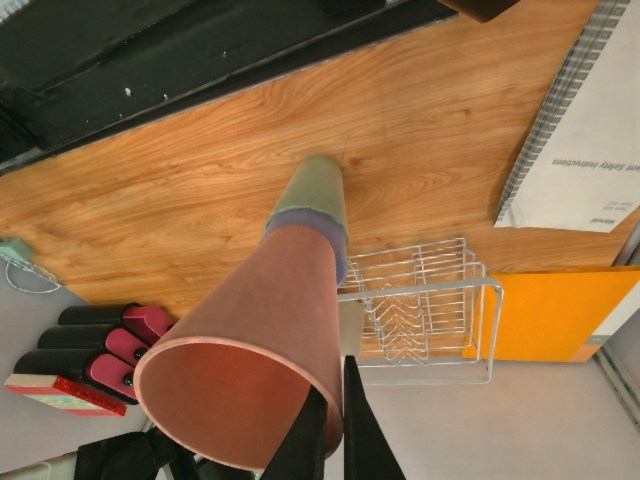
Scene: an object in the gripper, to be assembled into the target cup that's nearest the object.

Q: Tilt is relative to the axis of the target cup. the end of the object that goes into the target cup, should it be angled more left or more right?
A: left
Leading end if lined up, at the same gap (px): [298, 276]
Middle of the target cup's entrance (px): [299, 268]
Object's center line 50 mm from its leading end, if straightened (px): [287, 309]
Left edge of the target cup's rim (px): [255, 259]
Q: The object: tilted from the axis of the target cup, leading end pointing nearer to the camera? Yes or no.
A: No
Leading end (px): [298, 257]
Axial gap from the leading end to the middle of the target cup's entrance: 8.7 mm
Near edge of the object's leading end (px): [306, 225]
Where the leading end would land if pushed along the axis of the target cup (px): [300, 249]
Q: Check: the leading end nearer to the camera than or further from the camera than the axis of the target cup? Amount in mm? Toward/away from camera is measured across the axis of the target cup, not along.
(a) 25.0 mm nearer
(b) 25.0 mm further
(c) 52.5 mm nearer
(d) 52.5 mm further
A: a
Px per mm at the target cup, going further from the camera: 0.7
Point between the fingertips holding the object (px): [336, 377]
